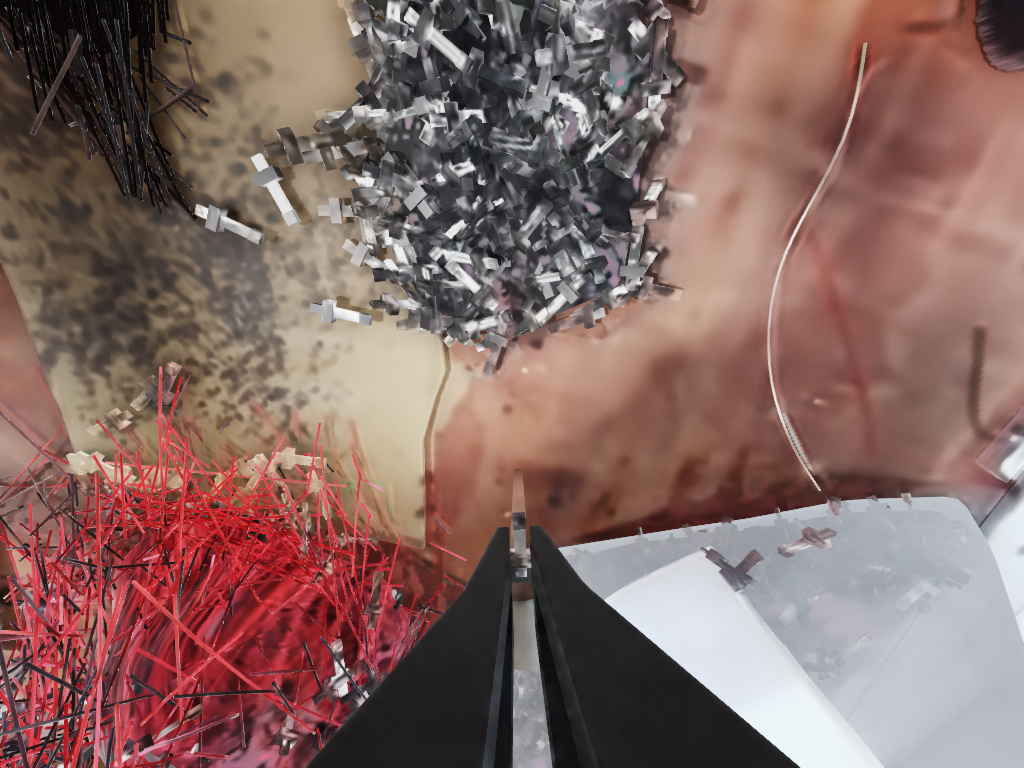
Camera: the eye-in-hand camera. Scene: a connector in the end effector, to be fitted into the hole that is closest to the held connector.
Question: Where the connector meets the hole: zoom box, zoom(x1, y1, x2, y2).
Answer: zoom(460, 490, 590, 620)
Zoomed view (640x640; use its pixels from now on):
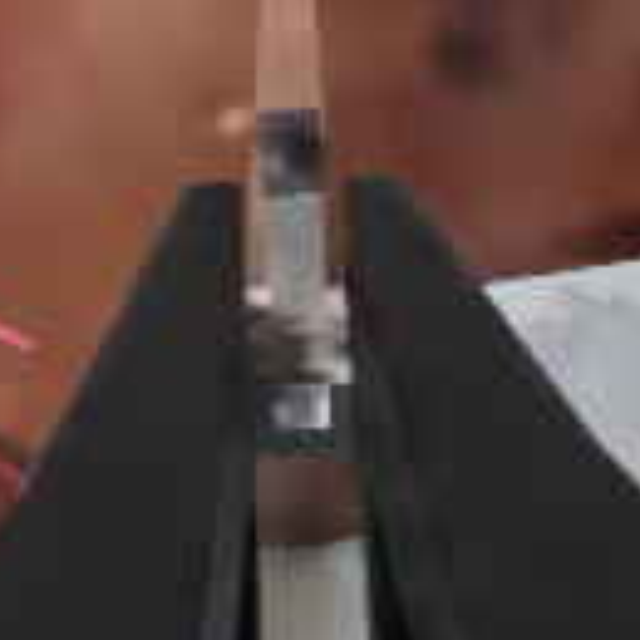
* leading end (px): (302, 419)
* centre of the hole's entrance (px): (293, 416)
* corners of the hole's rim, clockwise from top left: (218, 381), (367, 378), (371, 453), (216, 456)
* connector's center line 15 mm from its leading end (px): (292, 201)
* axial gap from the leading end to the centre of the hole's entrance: 2.2 mm
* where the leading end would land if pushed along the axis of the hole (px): (303, 449)
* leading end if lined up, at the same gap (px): (292, 387)
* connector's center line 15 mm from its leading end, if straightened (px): (294, 206)
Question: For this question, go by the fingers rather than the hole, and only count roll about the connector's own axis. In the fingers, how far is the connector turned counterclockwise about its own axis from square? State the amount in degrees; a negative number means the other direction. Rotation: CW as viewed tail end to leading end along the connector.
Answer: -1
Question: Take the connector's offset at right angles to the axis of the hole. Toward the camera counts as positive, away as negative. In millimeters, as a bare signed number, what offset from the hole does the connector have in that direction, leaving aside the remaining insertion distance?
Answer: 2.3
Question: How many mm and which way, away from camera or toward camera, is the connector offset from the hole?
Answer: 2.3 mm toward the camera.
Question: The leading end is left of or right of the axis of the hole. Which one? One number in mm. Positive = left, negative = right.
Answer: -0.5
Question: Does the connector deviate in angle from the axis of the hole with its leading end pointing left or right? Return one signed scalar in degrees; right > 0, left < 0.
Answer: 0
